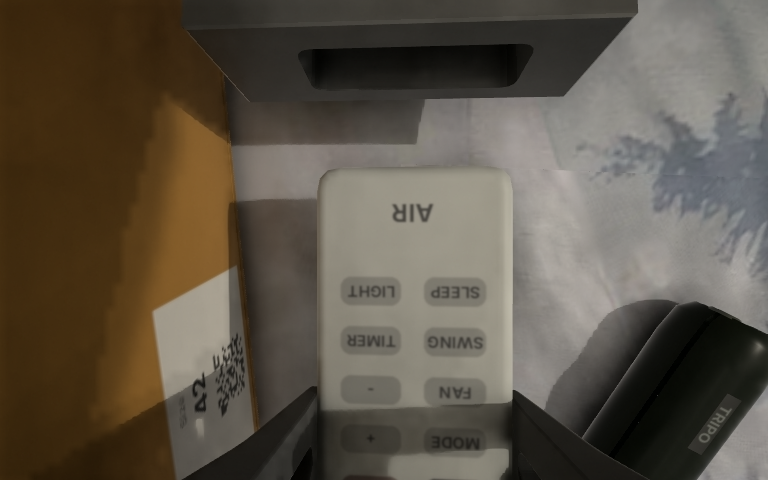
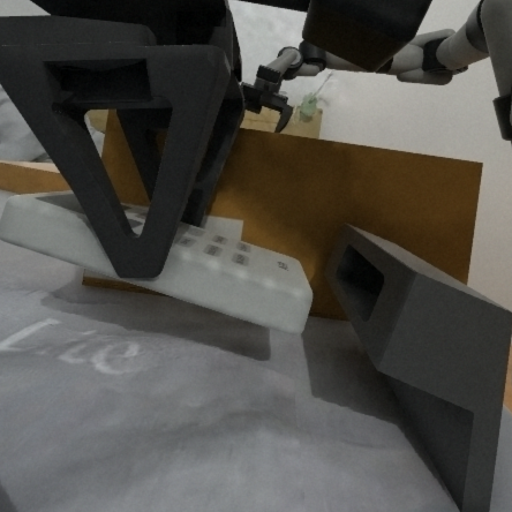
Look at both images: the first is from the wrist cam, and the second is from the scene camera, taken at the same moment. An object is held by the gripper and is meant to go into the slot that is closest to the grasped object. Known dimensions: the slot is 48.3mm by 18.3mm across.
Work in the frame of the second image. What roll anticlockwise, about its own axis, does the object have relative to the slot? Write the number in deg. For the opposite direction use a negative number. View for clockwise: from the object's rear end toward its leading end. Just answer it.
1.4
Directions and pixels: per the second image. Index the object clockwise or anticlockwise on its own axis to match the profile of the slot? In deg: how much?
Clockwise, 1.4°
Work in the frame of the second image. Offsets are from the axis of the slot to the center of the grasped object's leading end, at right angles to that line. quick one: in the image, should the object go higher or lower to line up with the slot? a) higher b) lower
a
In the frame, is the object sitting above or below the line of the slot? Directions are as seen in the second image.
Below
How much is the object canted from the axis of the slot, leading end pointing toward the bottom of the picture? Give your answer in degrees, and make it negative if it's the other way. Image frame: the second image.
-5.2
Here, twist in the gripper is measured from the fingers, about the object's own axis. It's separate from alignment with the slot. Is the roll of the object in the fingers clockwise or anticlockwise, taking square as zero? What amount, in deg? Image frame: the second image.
Anticlockwise, 2.1°
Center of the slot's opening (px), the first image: x=413, y=70
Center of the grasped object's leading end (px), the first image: x=413, y=170
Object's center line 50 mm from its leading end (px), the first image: x=413, y=366
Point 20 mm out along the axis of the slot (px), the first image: x=413, y=158
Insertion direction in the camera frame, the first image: [0.00, -1.00, 0.09]
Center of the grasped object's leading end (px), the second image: x=302, y=293
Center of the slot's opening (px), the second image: x=355, y=276
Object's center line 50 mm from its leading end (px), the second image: x=192, y=257
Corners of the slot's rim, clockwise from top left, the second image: x=348, y=242, x=386, y=277, x=366, y=326, x=334, y=276
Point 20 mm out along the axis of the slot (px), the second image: x=312, y=258
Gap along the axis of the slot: 18.4 mm
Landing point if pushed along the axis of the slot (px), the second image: x=342, y=310
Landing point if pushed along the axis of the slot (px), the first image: x=413, y=100
